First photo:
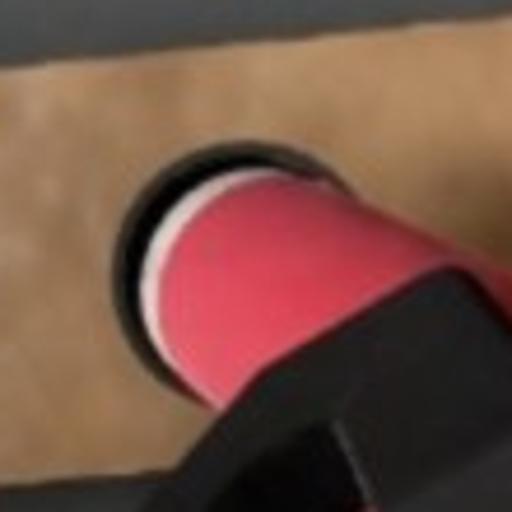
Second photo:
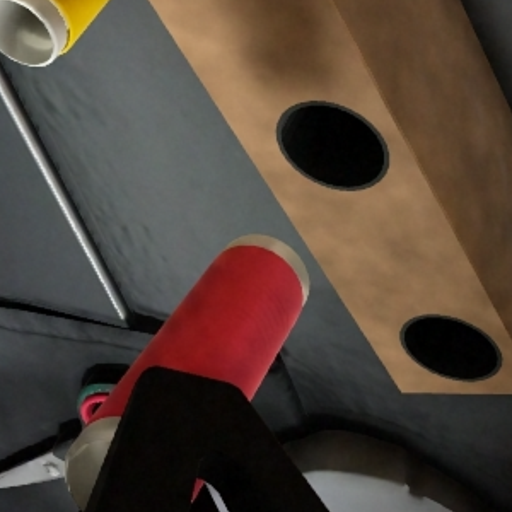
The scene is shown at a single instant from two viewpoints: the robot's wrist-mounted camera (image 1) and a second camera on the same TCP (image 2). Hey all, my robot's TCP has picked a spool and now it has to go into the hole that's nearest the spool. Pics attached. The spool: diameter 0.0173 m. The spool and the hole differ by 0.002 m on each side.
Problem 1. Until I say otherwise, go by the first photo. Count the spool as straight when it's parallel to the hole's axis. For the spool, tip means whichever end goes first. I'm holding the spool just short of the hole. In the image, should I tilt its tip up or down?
Down
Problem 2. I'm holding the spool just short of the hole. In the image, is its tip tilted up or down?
Up
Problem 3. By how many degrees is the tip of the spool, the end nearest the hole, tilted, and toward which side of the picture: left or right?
19° to the left
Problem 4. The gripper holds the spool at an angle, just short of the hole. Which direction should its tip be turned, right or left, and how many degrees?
Right, 19 degrees
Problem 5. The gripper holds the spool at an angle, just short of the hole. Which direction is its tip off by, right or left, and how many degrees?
Left, 19 degrees
